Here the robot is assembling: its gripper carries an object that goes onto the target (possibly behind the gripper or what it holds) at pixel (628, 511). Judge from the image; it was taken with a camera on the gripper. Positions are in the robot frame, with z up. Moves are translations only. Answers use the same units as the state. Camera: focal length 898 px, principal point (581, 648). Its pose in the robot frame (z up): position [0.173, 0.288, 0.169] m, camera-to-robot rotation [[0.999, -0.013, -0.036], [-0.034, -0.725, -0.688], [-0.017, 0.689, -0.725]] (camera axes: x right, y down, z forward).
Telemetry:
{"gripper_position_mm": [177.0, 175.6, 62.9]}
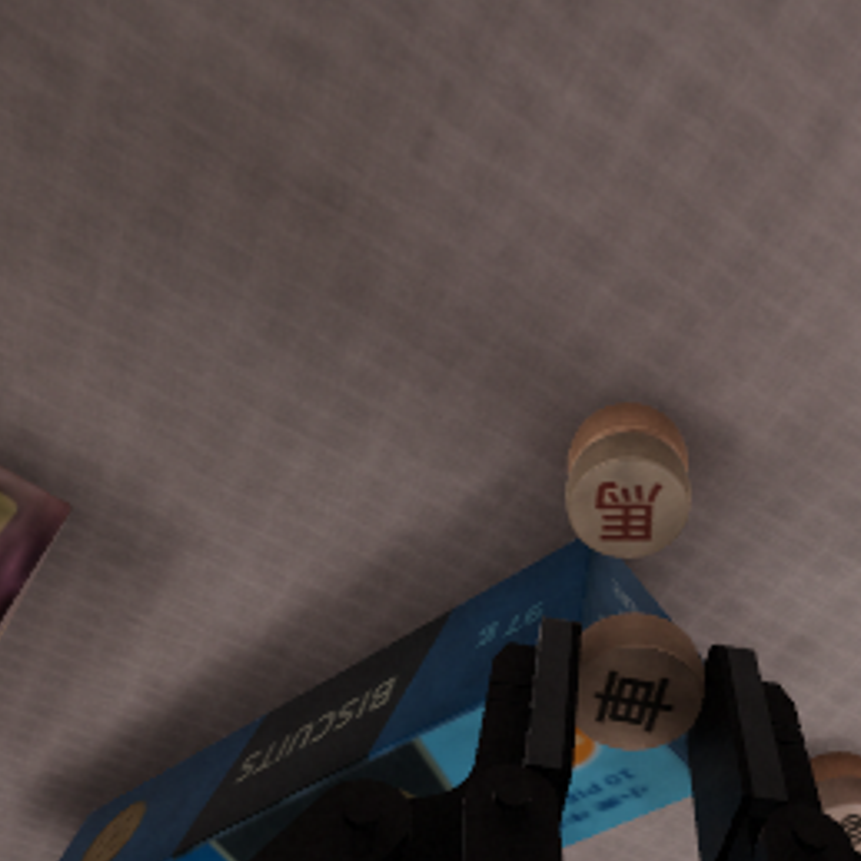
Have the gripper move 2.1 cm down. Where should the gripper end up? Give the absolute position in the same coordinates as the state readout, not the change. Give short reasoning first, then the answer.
Now at [177.0, 175.6, 62.9]
Move by [0.0, 0.0, -21.0]
x: 177.0 + 0.0 = 177.0
y: 175.6 + 0.0 = 175.6
z: 62.9 - 21.0 = 41.9
Answer: [177.0, 175.6, 41.9]
